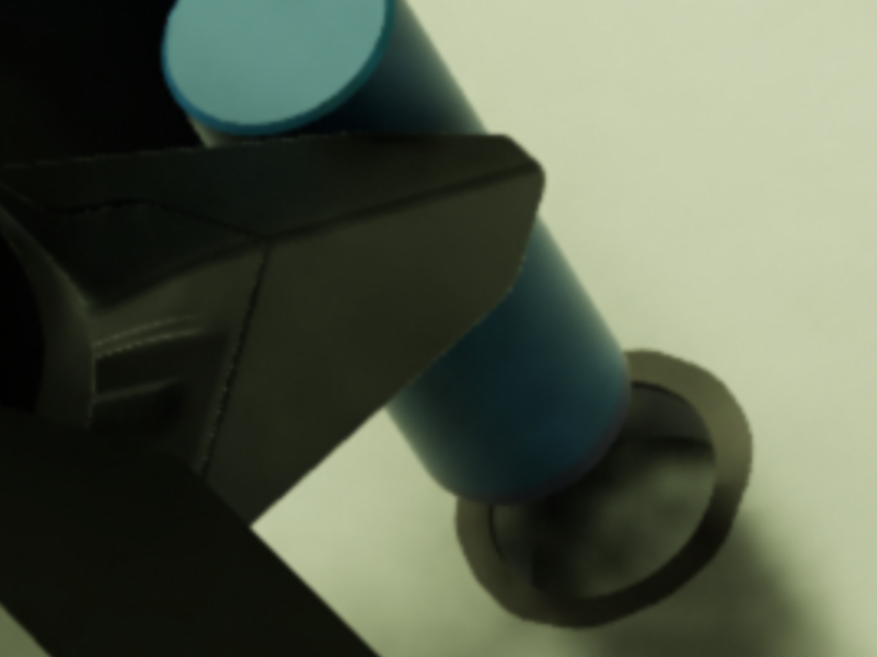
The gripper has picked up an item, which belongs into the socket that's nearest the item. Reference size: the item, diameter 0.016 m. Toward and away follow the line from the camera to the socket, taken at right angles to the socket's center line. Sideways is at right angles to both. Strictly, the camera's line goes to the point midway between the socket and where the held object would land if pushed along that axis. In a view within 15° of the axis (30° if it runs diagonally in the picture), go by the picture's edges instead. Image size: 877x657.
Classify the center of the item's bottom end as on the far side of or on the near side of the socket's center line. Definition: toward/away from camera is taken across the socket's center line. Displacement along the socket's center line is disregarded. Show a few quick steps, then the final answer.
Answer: Lower end at [523, 408], socket at [601, 488]
Gap along the axis ≈ 7.1 mm
Pushed straight in, it lands at [562, 457]
Its miss has a component of 48.3 px to the far side
Scale that way ≈ 11.4 px/mm
Offset = 48.3 / 11.4 = 4.2 mm
Answer: Far side
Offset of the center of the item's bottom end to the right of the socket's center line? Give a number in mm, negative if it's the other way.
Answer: -0.8
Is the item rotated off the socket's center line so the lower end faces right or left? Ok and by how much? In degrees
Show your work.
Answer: Lower end at [523, 408]
30 mm back along its center line: [376, 180]
If it were straight, that would be at [348, 190]
The difference has a component of 27.7 px right
At about 15.08 px/mm, that's 27.7 / 15.08 = 1.8 mm
Its back end leans asin(1.8 / 30) = 3° that way, so its lower end points left
Answer: 3° left
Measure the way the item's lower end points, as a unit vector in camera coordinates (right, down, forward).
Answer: [0.29, 0.46, 0.84]
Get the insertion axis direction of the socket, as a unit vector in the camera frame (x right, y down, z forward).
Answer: [0.35, 0.44, 0.82]
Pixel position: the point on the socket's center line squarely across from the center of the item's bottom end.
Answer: [562, 439]
